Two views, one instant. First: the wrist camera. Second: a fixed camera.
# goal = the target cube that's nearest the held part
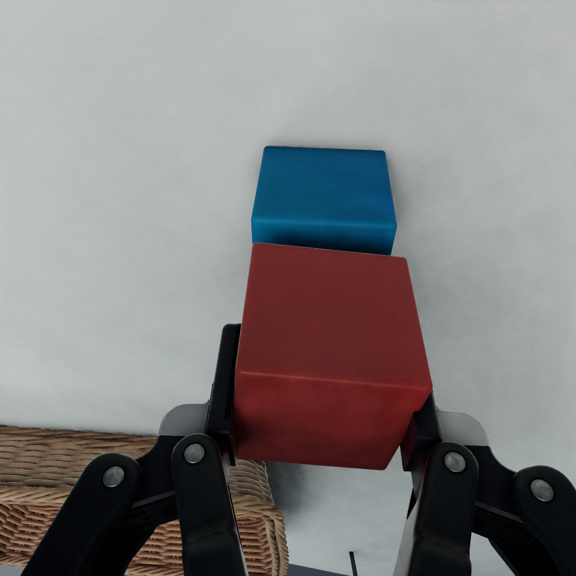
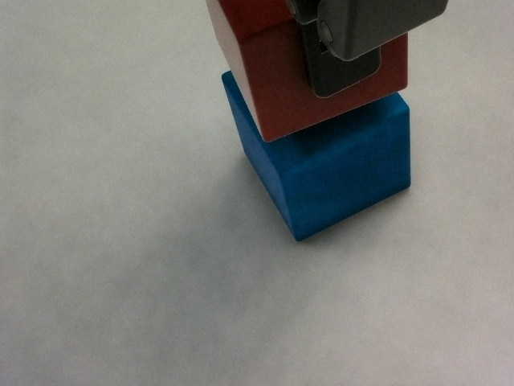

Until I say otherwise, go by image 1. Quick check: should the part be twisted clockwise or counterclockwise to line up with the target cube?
counterclockwise
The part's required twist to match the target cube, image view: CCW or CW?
CCW
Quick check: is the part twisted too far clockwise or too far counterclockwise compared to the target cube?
clockwise
